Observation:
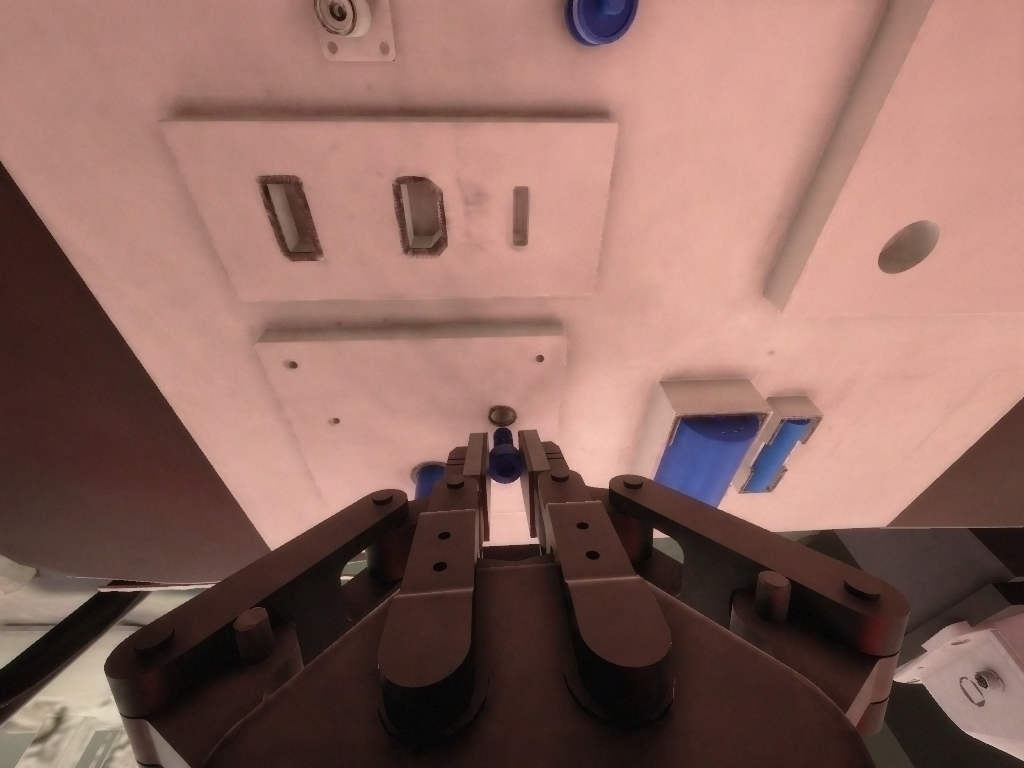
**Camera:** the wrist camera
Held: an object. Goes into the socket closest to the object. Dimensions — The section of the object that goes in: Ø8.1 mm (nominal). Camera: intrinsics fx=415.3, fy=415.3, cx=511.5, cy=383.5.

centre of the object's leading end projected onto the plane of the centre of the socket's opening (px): (502, 431)
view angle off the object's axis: 25.3°
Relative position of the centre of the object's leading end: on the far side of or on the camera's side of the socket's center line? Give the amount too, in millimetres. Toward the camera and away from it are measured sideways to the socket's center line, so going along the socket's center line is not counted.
far side, 8.8 mm
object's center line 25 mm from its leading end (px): (505, 464)
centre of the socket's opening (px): (501, 416)
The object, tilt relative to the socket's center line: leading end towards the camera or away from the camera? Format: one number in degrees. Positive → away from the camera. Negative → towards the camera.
21.5
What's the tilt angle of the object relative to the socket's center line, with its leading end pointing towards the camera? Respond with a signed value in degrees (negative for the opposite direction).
-21.5
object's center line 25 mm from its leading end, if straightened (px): (505, 484)
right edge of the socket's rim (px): (512, 415)
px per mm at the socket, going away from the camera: 1.7
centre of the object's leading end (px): (502, 435)
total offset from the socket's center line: 8.8 mm
